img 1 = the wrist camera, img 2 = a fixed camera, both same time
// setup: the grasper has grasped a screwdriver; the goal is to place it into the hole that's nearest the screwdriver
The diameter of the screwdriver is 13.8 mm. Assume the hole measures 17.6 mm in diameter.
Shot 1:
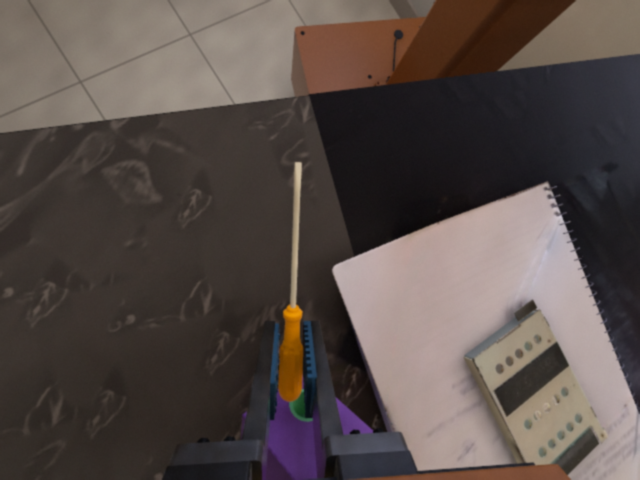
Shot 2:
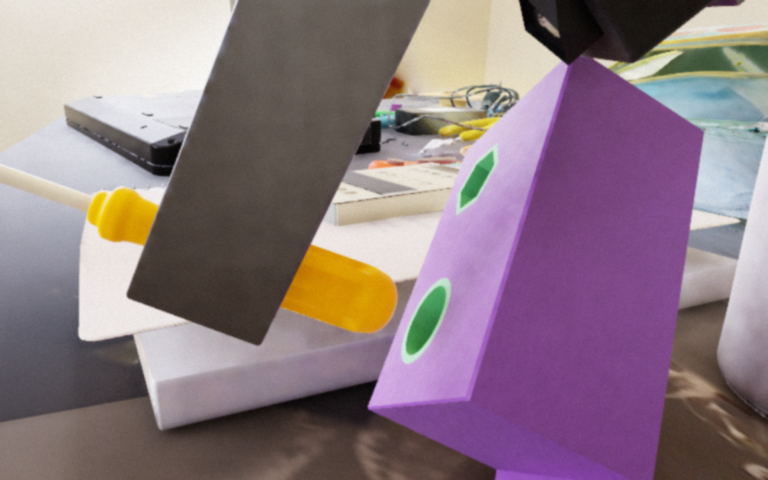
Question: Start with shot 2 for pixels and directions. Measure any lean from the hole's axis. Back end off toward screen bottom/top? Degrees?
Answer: Toward screen bottom, 8°
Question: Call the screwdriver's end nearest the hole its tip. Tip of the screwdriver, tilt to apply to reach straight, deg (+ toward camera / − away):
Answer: 2°
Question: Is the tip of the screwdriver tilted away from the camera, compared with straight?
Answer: Yes
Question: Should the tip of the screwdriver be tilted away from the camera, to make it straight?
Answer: No
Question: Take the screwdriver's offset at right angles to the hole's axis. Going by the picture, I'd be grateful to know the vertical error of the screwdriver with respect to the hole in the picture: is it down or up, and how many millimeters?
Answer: Down, 1 mm
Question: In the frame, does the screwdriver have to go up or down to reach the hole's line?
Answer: It has to go up in the frame.
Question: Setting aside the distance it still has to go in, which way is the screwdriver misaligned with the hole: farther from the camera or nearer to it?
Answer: Nearer
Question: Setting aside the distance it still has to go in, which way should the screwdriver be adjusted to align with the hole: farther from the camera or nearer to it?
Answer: Farther
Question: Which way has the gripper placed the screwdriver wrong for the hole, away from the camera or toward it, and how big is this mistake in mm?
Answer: Toward the camera, 12 mm.
